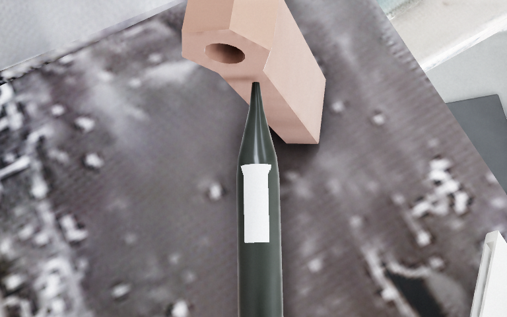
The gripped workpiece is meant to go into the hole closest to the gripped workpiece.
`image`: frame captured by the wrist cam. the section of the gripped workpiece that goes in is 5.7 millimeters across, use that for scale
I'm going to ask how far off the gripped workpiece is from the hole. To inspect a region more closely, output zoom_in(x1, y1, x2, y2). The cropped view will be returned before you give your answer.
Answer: zoom_in(160, 0, 360, 200)
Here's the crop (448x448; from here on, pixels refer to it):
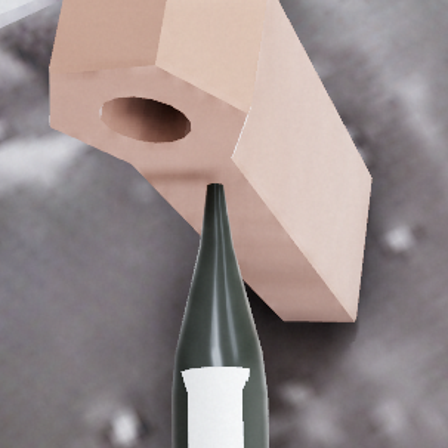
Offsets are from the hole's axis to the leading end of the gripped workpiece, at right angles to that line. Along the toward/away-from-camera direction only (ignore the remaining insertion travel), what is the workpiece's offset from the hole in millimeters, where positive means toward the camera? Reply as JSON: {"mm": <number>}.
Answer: {"mm": -8}
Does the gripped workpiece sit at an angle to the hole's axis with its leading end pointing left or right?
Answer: left
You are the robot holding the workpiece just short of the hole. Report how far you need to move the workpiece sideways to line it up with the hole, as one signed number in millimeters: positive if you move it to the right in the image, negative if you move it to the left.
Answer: -7 mm
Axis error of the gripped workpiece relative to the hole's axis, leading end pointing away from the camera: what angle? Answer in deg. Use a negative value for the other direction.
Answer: -4.5
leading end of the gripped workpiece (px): (215, 186)
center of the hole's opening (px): (145, 120)
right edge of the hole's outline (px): (191, 128)
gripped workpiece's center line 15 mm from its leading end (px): (218, 343)
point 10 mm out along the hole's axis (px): (126, 226)
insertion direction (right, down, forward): [0.14, -0.95, 0.27]
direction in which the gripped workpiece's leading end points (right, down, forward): [-0.02, -0.98, 0.18]
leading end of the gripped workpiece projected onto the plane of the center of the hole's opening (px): (217, 172)
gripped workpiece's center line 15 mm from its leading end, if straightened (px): (191, 337)
